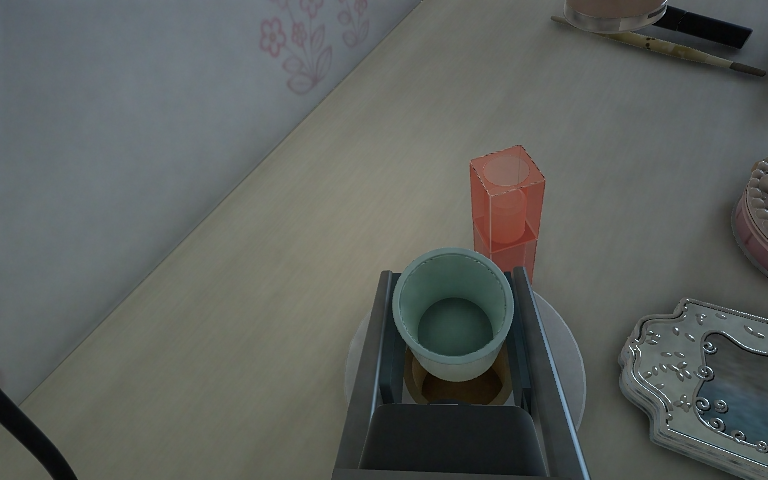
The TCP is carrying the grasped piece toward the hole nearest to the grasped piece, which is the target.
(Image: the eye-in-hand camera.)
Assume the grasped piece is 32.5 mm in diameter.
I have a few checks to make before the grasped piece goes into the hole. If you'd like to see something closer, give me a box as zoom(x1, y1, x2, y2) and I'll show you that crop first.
zoom(300, 180, 600, 480)
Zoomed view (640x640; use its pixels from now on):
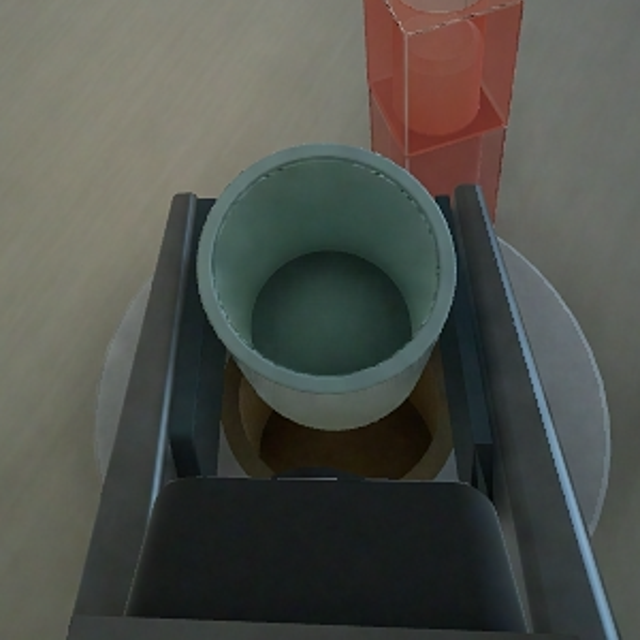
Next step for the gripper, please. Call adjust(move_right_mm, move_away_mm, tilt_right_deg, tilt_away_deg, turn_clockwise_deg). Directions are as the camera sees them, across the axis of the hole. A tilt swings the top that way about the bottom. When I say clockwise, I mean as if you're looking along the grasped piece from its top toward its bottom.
adjust(-0.3, -9.6, 0, 16, 0)
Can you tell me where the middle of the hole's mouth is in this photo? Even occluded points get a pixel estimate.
(337, 395)
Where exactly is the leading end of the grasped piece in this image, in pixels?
(330, 332)
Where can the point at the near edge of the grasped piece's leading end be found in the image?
(344, 431)
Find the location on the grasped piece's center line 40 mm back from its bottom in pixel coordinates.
(325, 276)
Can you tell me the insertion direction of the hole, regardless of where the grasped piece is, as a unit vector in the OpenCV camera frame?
[0.18, 0.61, 0.77]
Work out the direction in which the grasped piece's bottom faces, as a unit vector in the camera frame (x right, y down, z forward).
[0.16, 0.38, 0.91]
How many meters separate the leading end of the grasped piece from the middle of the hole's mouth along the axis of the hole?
0.0042 m
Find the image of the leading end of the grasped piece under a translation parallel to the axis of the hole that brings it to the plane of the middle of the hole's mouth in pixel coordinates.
(332, 343)
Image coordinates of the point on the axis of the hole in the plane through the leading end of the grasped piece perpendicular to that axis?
(336, 385)
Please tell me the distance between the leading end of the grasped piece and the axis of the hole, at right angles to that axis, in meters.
0.0096 m
